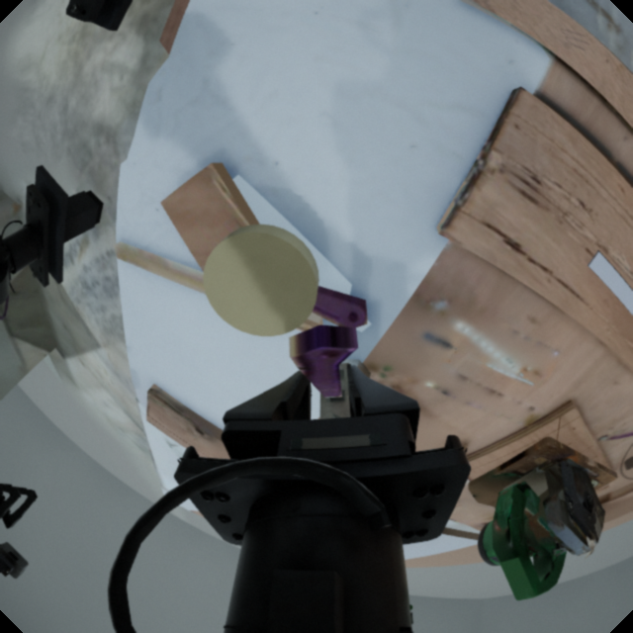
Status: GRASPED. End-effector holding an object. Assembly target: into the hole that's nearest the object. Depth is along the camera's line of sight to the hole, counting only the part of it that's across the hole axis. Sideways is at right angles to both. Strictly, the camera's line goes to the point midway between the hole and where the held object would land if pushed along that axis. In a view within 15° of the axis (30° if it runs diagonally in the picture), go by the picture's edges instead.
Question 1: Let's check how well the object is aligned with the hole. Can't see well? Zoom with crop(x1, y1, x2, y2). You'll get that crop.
crop(280, 340, 380, 440)
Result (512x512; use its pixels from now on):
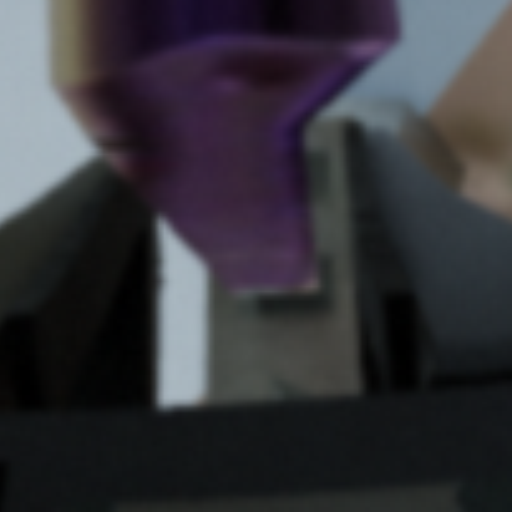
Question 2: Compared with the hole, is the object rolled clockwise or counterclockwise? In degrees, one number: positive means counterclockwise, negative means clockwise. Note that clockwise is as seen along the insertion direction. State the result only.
2
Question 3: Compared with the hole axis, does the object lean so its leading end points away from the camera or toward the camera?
away
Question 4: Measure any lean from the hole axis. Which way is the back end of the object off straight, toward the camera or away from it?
Toward the camera, by 13°.
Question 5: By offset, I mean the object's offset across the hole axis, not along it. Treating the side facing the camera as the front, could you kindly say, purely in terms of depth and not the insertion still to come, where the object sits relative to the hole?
Behind it
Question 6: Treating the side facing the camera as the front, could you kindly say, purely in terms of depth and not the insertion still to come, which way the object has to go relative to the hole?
Toward the front
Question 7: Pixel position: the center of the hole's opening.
(285, 286)
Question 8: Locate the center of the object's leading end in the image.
(274, 266)
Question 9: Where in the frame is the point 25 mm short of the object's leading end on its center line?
(261, 237)
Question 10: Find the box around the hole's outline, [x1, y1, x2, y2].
[237, 254, 333, 317]
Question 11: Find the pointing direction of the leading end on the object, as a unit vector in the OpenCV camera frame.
[0.13, 0.41, 0.90]
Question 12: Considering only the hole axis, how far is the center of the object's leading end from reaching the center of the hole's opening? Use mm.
6 mm
